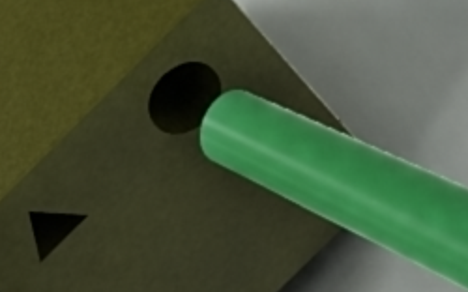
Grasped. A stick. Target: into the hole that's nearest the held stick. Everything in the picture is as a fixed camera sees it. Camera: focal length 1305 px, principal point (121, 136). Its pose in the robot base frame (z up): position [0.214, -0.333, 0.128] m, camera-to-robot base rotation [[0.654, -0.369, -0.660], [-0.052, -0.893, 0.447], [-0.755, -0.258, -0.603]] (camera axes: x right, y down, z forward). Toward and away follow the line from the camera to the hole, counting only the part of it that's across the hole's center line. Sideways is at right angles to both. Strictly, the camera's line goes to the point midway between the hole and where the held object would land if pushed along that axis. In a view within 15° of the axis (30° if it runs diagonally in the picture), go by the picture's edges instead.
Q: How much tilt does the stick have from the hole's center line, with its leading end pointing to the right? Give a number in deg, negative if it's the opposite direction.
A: -14
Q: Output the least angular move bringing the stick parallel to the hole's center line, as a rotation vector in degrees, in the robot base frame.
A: [-4, -3, -13]
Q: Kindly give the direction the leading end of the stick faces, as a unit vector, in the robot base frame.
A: [-0.76, 0.65, 0.09]
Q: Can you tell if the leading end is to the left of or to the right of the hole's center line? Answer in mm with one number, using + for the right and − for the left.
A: 1.3
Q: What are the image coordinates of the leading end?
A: (229, 126)
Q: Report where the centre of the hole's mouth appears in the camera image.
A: (185, 98)
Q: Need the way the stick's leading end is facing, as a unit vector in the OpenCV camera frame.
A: [-0.60, -0.32, 0.73]
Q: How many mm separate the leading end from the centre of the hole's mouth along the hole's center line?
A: 9.2 mm
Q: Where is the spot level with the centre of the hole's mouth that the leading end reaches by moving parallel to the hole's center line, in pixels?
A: (188, 84)
